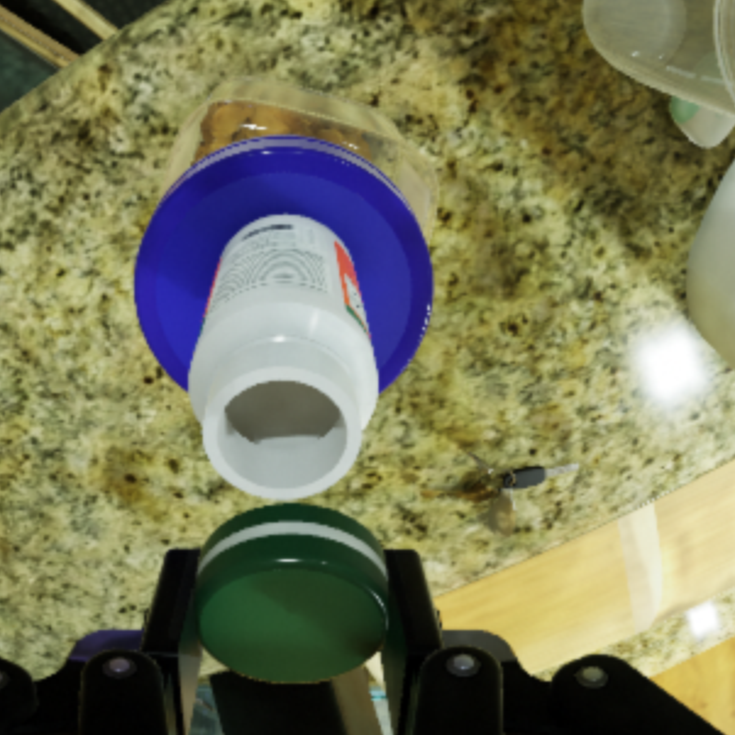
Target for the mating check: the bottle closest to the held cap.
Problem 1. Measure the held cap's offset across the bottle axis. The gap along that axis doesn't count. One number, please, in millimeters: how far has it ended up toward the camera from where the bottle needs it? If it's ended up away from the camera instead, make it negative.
-9.5 mm
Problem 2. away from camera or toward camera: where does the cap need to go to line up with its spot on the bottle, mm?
toward camera, 9.5 mm
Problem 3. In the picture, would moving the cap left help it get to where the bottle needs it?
Yes
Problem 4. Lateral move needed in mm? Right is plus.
-2.7 mm
